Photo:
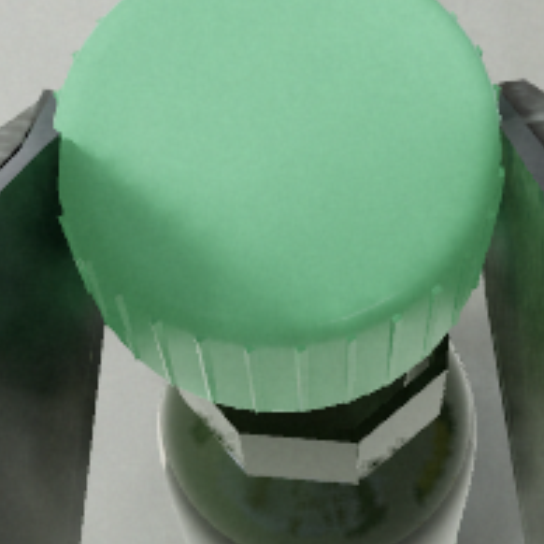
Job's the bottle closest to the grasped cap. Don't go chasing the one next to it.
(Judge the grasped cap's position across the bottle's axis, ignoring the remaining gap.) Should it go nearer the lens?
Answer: No
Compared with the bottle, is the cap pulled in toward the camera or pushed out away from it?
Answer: Pulled in
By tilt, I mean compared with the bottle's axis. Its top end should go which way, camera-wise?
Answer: Away from the camera.
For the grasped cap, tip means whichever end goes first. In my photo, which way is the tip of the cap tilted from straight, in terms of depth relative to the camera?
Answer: Away from the camera
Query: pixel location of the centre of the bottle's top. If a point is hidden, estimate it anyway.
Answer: x=311, y=302
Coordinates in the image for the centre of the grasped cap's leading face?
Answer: x=281, y=214
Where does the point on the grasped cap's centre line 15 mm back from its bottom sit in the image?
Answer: x=276, y=137
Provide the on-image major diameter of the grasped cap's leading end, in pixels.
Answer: 413 px
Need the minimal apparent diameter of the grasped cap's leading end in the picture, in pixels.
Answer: 377 px
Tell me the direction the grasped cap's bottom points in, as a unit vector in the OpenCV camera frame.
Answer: [0.04, 0.48, 0.87]
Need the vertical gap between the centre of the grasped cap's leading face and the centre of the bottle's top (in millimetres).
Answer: 25.5 mm
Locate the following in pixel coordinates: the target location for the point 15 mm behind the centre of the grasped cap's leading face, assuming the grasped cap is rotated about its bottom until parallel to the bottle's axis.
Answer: x=274, y=132
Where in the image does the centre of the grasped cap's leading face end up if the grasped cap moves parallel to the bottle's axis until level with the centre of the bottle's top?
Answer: x=290, y=320
